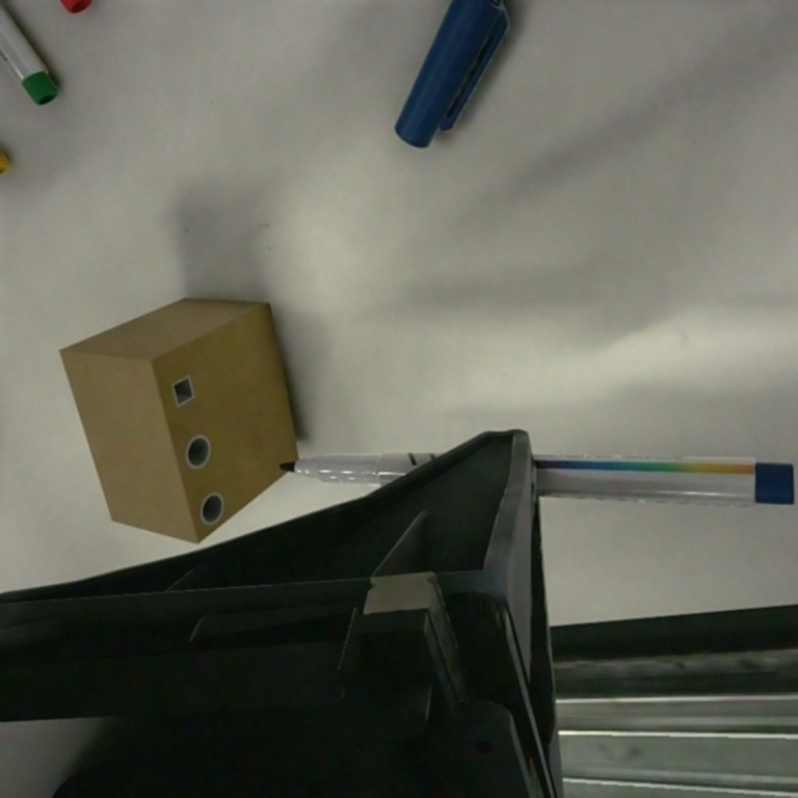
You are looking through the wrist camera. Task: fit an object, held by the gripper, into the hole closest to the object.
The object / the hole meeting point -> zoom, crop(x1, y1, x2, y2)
crop(120, 340, 390, 610)
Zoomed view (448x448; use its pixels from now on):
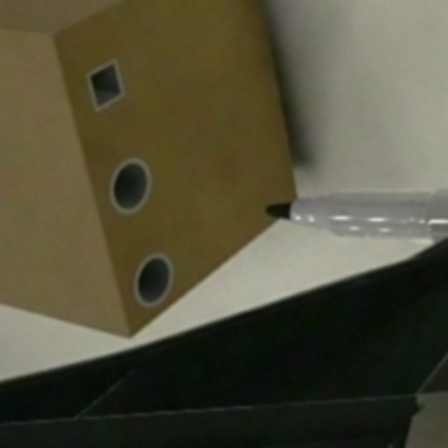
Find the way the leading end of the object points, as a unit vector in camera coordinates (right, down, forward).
[-0.88, 0.02, 0.47]
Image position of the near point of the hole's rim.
(114, 183)
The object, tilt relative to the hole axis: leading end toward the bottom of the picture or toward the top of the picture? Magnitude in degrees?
down, 7 degrees
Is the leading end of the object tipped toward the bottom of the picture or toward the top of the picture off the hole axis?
down
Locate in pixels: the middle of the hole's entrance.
(130, 186)
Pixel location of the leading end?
(265, 210)
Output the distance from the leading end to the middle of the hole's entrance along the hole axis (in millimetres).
34.8 mm
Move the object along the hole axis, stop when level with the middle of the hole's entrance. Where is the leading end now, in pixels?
(123, 183)
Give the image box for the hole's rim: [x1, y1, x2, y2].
[113, 162, 147, 209]
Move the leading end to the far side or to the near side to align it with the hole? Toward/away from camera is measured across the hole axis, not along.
far side
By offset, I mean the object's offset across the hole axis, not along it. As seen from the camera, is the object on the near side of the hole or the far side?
near
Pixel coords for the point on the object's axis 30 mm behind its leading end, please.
(408, 215)
